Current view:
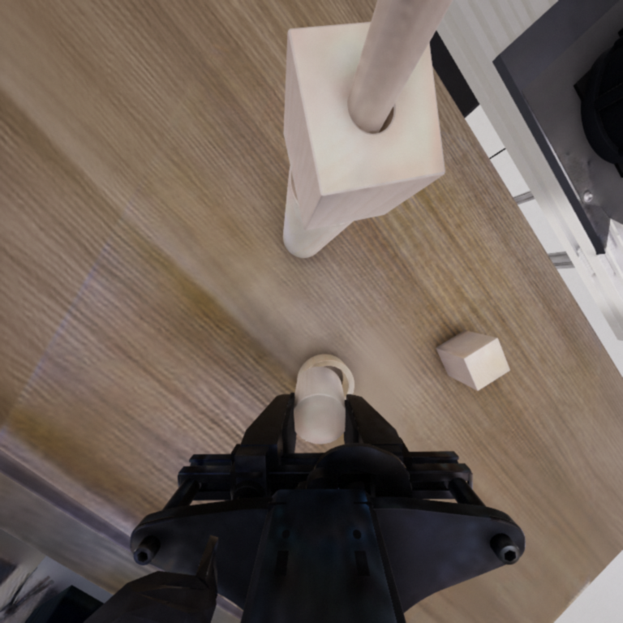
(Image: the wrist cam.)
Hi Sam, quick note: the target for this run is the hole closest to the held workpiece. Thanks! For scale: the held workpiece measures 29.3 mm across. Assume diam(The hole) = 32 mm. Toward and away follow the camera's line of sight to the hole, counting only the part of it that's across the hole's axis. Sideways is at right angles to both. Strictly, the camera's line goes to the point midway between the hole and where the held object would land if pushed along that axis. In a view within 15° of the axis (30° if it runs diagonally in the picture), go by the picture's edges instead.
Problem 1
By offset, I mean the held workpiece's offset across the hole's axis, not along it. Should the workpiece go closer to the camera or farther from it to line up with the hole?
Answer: Farther
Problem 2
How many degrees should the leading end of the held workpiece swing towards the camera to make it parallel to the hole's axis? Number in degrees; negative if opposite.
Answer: -1
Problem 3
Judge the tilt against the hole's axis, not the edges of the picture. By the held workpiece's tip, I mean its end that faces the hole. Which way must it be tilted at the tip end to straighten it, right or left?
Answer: left
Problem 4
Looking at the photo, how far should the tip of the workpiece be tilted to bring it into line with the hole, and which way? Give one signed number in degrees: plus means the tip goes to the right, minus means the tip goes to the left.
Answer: -11°
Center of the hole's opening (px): (327, 387)
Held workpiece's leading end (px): (319, 387)
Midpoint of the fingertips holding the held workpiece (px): (319, 413)
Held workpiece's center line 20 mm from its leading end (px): (319, 406)
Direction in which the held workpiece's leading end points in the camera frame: [0.02, -0.20, 0.98]
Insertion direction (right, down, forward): [-0.15, -0.11, 0.98]
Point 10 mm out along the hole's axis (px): (330, 394)
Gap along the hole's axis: 18 mm
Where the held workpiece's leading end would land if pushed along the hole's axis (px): (314, 376)
